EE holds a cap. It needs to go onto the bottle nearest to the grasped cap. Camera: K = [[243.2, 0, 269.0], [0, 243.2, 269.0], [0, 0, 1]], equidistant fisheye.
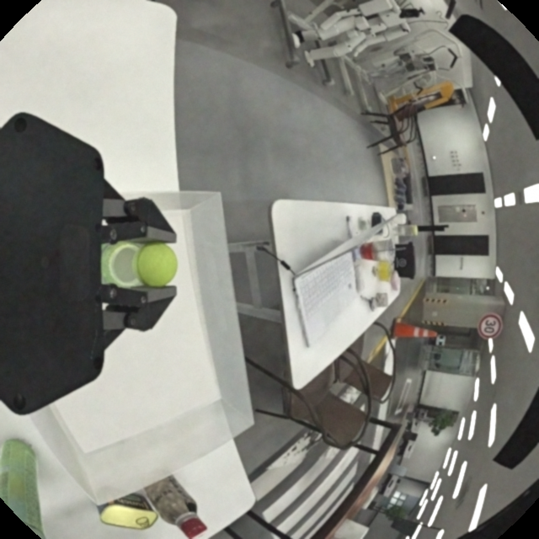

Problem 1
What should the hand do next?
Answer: Shift the cap 1.0 mm down in the image and 14.4 mm closer to the camera. Then push it straight on.
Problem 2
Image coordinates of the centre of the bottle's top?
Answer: (131, 265)
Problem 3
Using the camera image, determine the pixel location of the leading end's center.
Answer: (152, 264)
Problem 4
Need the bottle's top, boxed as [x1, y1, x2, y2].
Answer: [113, 246, 148, 284]
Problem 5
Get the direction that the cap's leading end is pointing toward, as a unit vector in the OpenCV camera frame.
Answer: [-0.71, -0.01, 0.70]
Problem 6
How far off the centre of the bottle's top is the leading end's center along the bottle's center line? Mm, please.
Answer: Hard to tell from nearly end-on: probably 0 to 13 mm. A look from the side would settle it.
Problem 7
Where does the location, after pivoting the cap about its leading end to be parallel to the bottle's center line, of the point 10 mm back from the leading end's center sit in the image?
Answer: (157, 264)
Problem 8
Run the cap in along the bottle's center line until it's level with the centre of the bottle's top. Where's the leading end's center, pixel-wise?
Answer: (150, 264)
